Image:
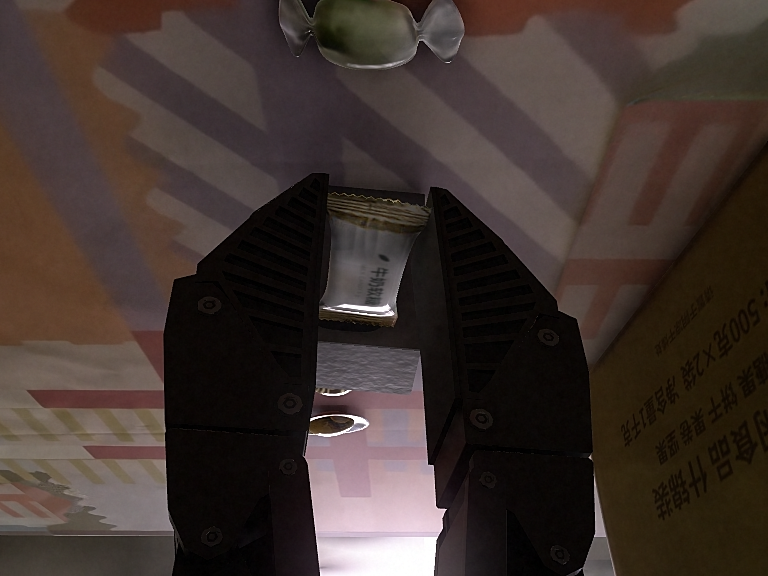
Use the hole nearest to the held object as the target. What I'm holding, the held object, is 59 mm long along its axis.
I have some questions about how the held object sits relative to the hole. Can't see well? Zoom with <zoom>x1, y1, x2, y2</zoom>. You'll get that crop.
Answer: <zoom>280, 180, 480, 380</zoom>
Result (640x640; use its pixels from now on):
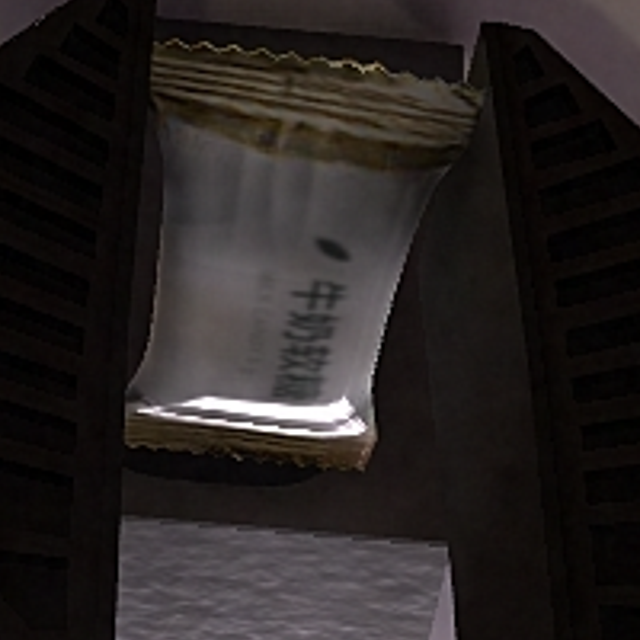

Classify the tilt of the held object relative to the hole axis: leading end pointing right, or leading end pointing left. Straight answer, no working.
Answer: left

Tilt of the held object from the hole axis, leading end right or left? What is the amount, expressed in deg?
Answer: 3.9 degrees left

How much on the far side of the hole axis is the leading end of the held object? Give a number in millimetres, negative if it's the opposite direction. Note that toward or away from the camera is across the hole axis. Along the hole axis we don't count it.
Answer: -2

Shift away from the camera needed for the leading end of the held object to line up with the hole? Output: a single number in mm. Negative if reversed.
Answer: +2

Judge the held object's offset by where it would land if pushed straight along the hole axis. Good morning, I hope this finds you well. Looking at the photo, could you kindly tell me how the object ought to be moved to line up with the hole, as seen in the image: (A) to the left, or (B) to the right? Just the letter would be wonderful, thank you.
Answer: A

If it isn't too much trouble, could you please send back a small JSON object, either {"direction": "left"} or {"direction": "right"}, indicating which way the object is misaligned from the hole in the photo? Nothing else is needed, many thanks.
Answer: {"direction": "right"}

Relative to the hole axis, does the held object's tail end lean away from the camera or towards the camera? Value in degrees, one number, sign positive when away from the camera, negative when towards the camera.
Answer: +0.9
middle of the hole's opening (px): (214, 445)
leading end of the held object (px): (238, 457)
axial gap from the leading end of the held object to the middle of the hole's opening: 2 mm
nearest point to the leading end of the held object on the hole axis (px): (215, 434)
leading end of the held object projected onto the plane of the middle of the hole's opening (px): (237, 468)
